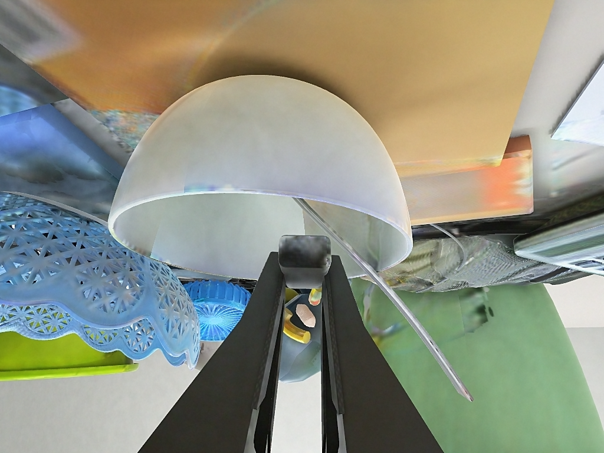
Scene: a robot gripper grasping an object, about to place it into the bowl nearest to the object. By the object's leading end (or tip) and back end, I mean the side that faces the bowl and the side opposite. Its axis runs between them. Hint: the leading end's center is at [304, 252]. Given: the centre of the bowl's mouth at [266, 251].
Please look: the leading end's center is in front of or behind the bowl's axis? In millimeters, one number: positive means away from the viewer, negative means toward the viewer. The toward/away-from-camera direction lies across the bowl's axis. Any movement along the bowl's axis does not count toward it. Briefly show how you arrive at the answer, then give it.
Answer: Leading end at [304, 252], bowl at [266, 251]
Gap along the axis ≈ 4.1 mm
Pushed straight in, it lands at [304, 241]
Its miss has a component of 12.2 px toward the viewer
Scale that way ≈ 0.82 px/mm
Offset = 12.2 / 0.82 = 14.9 mm
Answer: -14.9
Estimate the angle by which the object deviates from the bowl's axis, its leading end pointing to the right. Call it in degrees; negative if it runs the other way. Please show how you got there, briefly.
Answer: Leading end at [304, 252]
10 mm back along its center line: [303, 283]
If it were straight, that would be at [303, 282]
The difference has a component of 0.3 px to the right
At about 3.09 px/mm, that's 0.3 / 3.09 = 0.1 mm
Its back end leans asin(0.1 / 10) = 1° that way, so its leading end points to the left
Answer: -1
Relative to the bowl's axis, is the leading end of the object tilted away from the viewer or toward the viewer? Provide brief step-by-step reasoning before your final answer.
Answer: If it were straight, the object would be seen about 74° from end-on
It's seen about 78° from end-on
Its back end leans 78 - 74 = 4° away from the viewer, so its leading end points toward the viewer
Answer: toward
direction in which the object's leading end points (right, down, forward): [0.02, -0.96, 0.27]
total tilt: 4°
